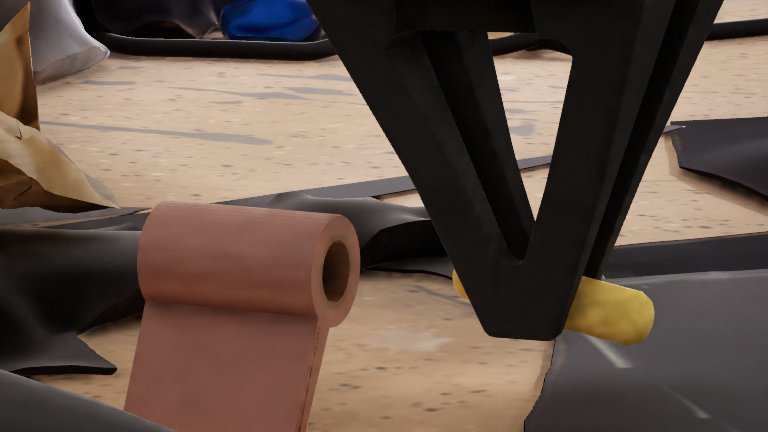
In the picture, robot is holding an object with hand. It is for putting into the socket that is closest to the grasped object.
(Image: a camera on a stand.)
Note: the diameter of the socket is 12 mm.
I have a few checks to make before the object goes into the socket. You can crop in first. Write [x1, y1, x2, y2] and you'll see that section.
[270, 30, 640, 400]
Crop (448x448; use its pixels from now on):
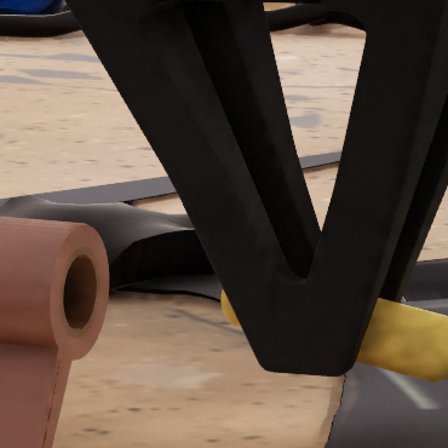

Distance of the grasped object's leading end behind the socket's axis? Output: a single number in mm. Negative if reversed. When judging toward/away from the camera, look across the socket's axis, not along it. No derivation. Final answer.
2

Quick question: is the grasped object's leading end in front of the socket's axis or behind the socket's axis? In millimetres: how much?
behind, 2 mm

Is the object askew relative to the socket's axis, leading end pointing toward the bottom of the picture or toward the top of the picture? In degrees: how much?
up, 9°

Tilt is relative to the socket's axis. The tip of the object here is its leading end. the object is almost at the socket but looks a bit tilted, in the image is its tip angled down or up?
its tip is angled up.

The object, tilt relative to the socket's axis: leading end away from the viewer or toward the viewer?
toward

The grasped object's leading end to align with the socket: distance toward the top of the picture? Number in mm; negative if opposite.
-2
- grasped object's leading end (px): [227, 292]
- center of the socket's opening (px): [80, 292]
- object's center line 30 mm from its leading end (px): [404, 339]
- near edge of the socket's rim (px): [63, 290]
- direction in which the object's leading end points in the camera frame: [-0.90, -0.24, 0.38]
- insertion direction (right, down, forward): [-0.91, -0.08, 0.42]
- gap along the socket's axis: 25 mm
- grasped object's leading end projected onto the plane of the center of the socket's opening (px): [86, 279]
